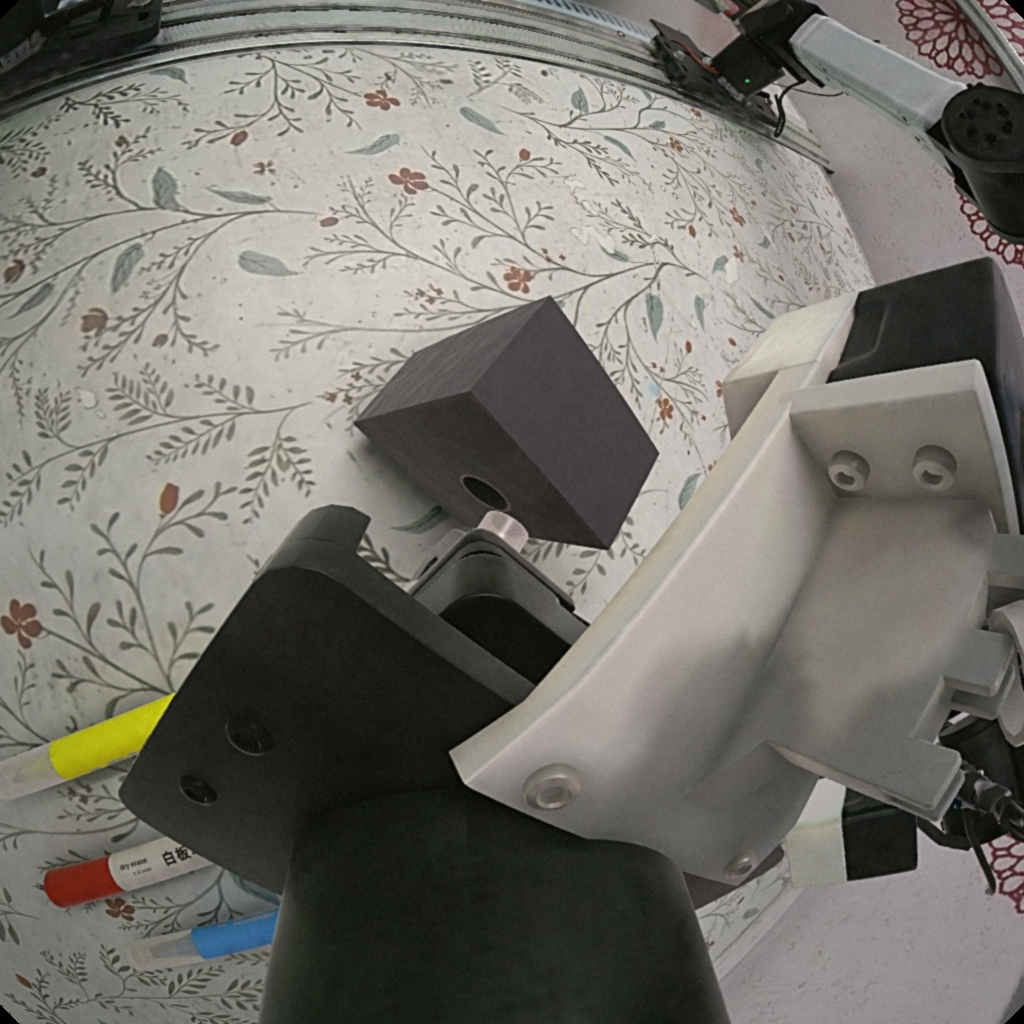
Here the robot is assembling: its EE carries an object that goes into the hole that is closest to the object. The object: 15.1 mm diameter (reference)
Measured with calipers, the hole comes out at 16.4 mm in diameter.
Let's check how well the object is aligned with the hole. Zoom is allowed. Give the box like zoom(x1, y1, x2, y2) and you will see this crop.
zoom(450, 440, 600, 590)
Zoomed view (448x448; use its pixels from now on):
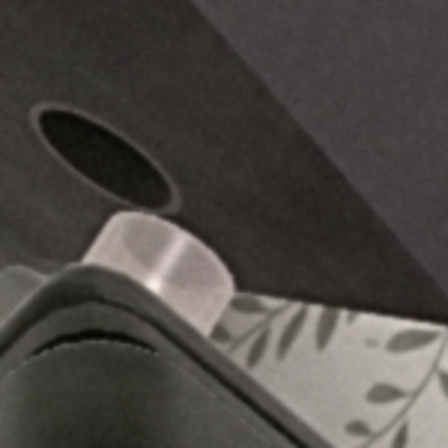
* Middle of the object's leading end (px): (171, 257)
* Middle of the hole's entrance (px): (104, 160)
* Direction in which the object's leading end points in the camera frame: [0.49, -0.76, 0.43]
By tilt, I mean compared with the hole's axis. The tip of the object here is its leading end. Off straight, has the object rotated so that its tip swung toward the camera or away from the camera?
Away from the camera
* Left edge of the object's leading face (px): (111, 217)
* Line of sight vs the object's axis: 66°
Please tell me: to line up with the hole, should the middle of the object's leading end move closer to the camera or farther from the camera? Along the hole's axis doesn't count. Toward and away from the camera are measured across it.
Closer
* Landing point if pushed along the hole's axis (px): (186, 234)
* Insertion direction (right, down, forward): [0.52, -0.79, 0.33]
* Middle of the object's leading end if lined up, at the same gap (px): (88, 183)
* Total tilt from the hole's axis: 6°
